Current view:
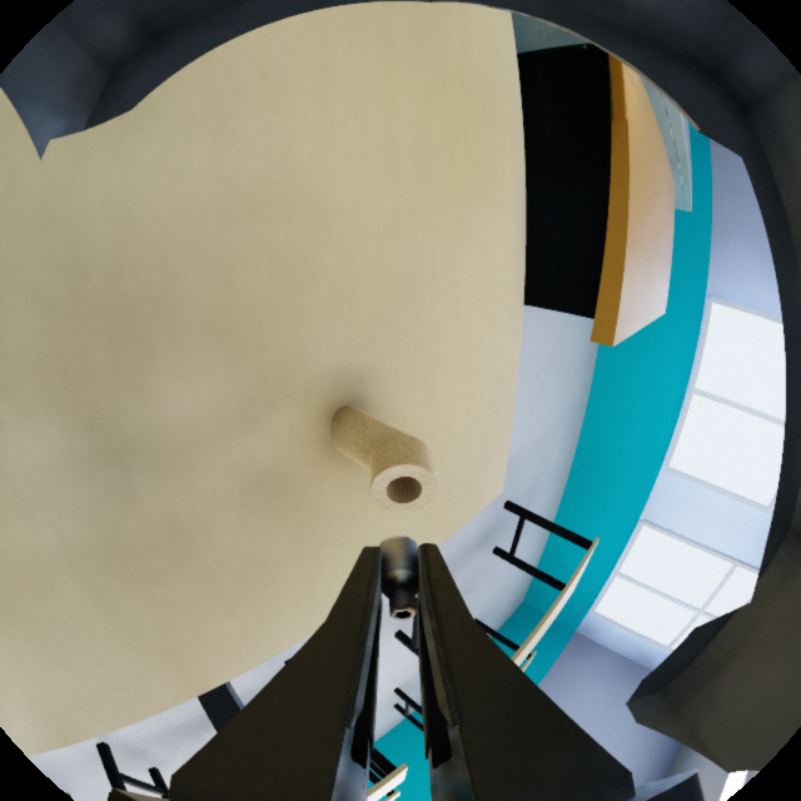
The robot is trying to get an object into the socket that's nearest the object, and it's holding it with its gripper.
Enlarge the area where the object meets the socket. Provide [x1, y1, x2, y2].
[250, 400, 500, 650]
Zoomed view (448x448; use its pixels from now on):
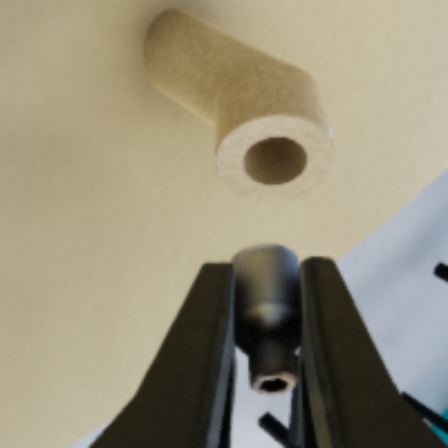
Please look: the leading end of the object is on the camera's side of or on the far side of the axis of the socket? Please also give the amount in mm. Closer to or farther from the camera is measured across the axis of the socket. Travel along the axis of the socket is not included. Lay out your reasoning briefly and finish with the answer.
Leading end at (263, 263), socket at (275, 161)
Gap along the axis ≈ 26.9 mm
Pushed straight in, it lands at (255, 156)
Its miss has a component of 7.3 px towards the camera
Scale that way ≈ 3.64 px/mm
Offset = 7.3 / 3.64 = 2.0 mm
Final answer: 2.0 mm to the camera's side
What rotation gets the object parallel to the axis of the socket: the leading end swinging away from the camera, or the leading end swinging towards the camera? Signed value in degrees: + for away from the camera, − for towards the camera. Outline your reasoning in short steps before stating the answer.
Leading end at (263, 263)
20 mm back along its center line: (272, 366)
If it were straight, that would be at (272, 366)
The difference has a component of 0.7 px towards the camera
At about 3.09 px/mm, that's 0.7 / 3.09 = 0.2 mm
Its tail end leans asin(0.2 / 20) = 1° that way, so its leading end points away from the camera
Final answer: -1
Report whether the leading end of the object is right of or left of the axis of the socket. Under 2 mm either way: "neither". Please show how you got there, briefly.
Leading end at (263, 263), socket at (275, 161)
Gap along the axis ≈ 26.9 mm
Pushed straight in, it lands at (255, 156)
Its miss has a component of 19.2 px left
Scale that way ≈ 5.02 px/mm
Offset = 19.2 / 5.02 = 3.8 mm
Final answer: Left
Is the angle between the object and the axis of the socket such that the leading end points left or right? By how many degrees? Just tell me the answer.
0°
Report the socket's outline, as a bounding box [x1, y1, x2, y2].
[242, 136, 307, 185]
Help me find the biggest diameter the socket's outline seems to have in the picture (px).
65
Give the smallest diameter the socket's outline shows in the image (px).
48
